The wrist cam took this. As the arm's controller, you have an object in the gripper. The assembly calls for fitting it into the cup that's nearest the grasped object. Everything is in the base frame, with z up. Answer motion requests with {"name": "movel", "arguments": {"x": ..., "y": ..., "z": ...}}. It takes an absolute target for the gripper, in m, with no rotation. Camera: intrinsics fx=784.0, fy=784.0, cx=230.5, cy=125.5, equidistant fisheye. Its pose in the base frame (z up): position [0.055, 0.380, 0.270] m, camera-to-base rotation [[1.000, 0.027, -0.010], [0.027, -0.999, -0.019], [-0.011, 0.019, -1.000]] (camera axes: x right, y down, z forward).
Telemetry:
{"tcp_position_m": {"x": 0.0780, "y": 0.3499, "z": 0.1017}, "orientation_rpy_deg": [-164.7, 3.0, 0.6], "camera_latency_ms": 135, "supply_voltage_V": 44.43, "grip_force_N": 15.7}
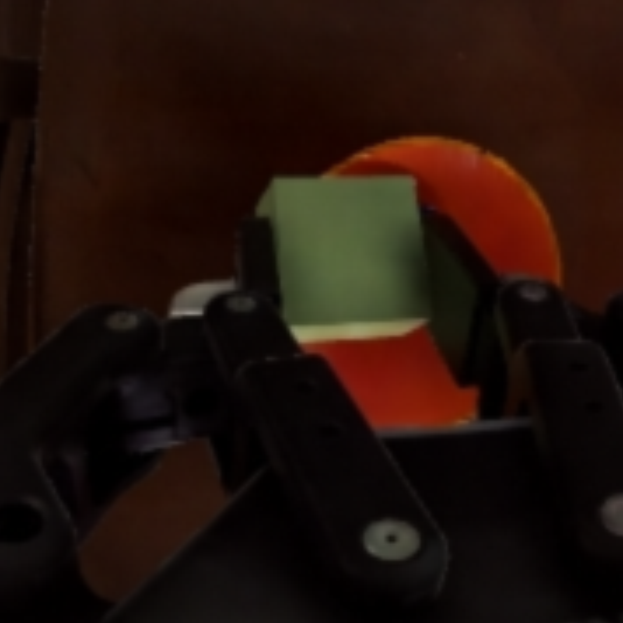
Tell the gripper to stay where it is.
{"name": "movel", "arguments": {"x": 0.0780, "y": 0.3499, "z": 0.1017}}

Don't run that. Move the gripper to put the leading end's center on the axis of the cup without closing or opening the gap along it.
{"name": "movel", "arguments": {"x": 0.1024, "y": 0.3424, "z": 0.1017}}
